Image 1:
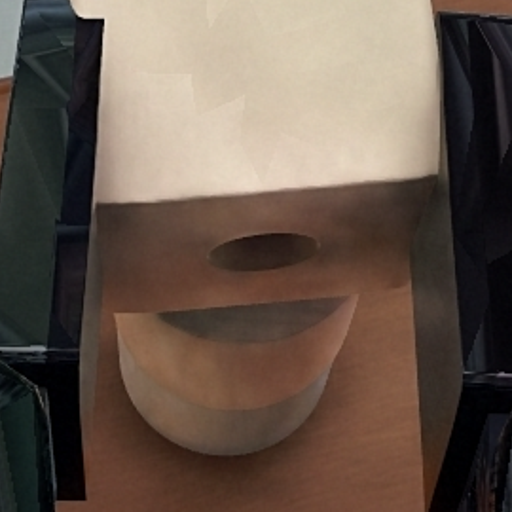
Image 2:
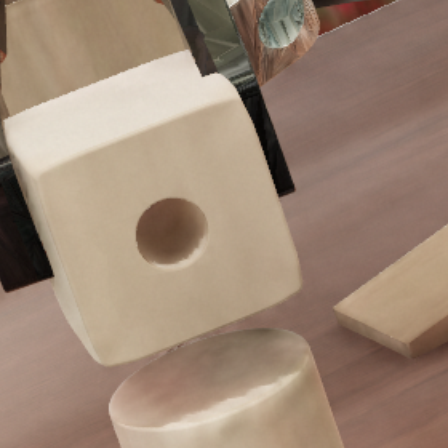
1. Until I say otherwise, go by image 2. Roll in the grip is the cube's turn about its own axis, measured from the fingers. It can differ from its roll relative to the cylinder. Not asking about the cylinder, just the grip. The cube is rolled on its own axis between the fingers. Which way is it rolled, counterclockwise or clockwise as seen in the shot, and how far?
Counterclockwise, 8°
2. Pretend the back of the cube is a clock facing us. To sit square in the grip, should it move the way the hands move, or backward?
It should move the way the hands move, 8°.
